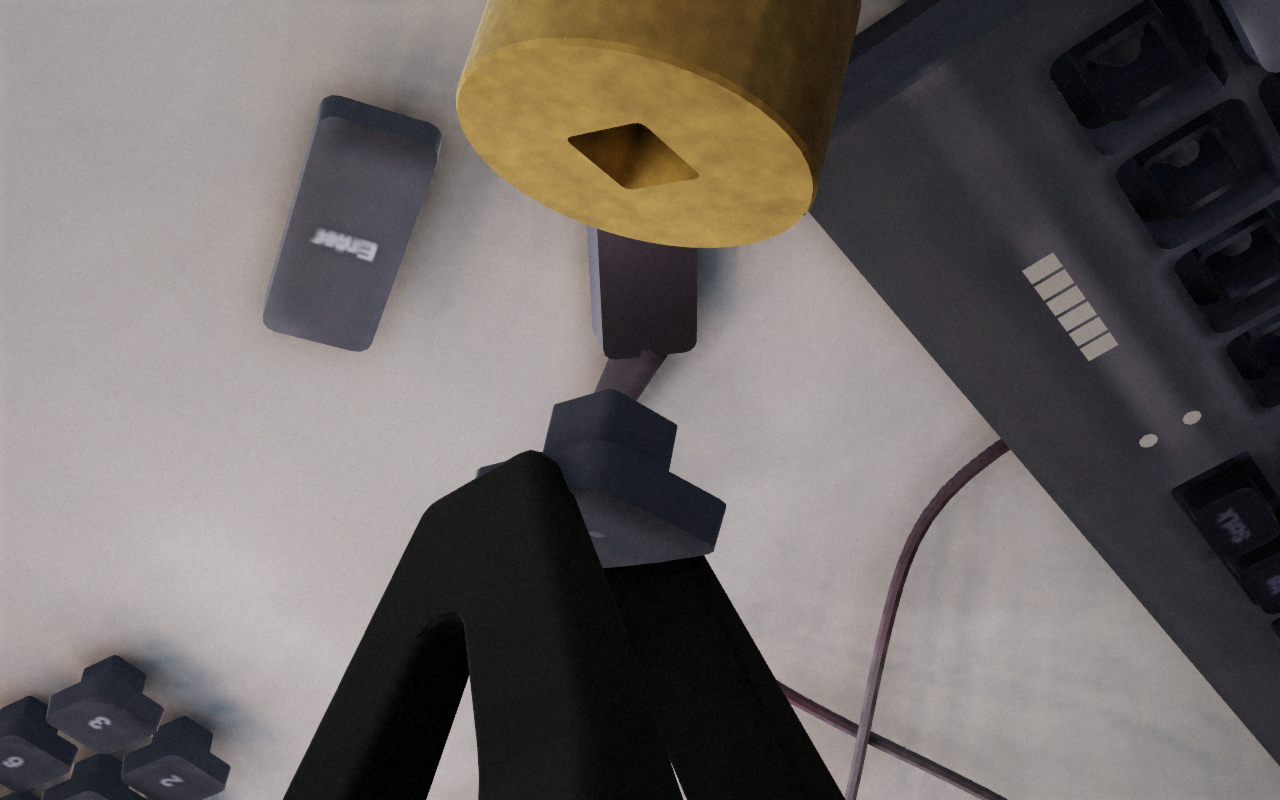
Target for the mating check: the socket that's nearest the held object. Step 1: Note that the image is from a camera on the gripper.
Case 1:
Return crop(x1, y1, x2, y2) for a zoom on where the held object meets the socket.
crop(330, 10, 940, 620)
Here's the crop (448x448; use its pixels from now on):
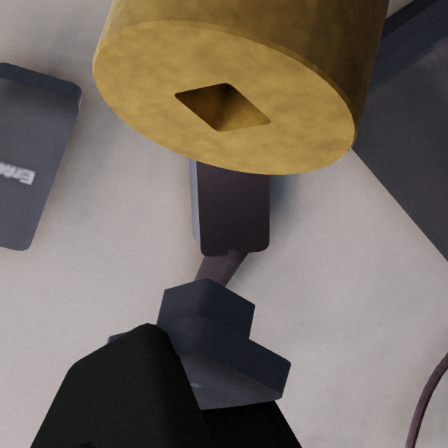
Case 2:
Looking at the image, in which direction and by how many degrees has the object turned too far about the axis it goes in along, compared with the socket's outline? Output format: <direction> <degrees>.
counterclockwise 8
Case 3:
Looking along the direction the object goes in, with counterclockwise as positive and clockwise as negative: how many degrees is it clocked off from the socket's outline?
8°
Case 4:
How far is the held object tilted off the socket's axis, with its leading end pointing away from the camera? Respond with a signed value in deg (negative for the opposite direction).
5
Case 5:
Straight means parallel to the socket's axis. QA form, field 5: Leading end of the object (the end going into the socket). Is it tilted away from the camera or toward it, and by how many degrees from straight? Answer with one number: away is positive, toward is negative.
5°
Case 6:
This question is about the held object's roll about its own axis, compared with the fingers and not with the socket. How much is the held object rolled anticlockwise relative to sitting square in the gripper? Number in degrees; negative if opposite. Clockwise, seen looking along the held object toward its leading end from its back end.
2
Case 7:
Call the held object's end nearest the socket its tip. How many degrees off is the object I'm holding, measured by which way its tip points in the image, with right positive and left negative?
-3°
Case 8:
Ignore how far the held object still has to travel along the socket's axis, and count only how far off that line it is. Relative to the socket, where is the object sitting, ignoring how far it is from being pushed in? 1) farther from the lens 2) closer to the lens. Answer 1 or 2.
1
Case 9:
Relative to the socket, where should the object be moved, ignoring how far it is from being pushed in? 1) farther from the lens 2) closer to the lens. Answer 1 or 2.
2
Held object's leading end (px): (209, 298)
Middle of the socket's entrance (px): (222, 108)
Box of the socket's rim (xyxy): [171, 82, 273, 132]
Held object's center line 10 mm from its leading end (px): (193, 373)
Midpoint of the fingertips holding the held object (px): (170, 374)
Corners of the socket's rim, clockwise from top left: (171, 94), (228, 82), (273, 122), (217, 132)
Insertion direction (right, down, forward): [0.25, -0.91, 0.33]
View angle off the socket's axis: 62 degrees
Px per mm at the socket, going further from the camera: 3.8
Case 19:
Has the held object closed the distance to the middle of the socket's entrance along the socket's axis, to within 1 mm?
No
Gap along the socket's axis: 24.0 mm
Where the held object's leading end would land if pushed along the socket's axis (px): (256, 130)
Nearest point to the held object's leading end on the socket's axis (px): (172, 279)
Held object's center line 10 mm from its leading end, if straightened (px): (188, 374)
